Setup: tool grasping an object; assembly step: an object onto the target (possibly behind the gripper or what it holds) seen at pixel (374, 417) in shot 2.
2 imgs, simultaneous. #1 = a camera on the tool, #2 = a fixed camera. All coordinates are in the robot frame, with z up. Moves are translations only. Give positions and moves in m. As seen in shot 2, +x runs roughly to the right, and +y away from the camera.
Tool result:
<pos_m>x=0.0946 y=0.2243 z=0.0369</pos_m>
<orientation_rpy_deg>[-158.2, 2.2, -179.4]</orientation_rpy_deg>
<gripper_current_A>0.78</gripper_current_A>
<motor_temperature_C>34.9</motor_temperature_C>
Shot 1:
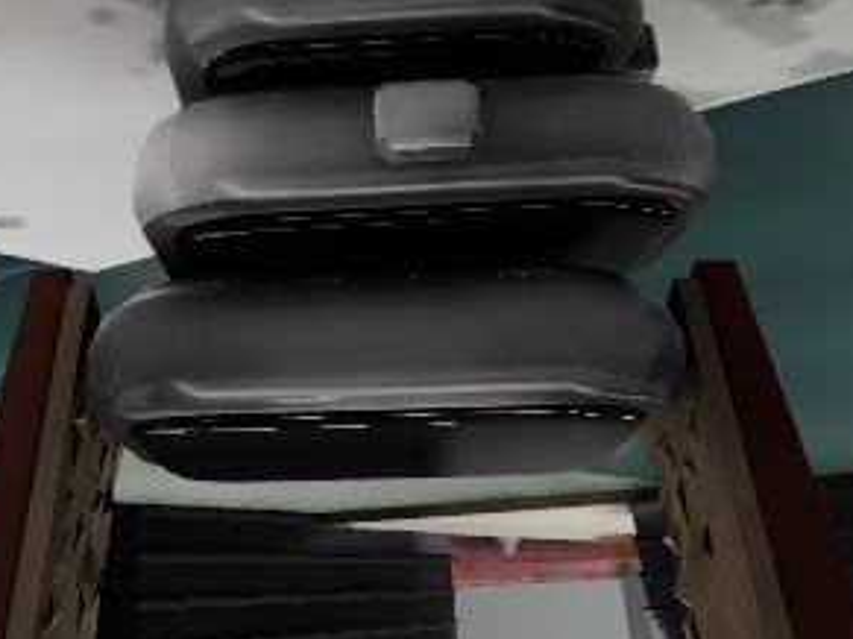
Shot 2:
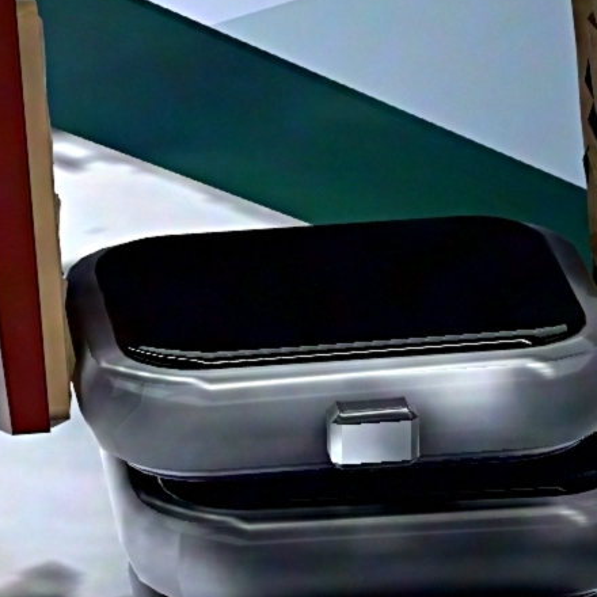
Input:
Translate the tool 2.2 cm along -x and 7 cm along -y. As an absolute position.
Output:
x=0.0726 y=0.1543 z=0.0369
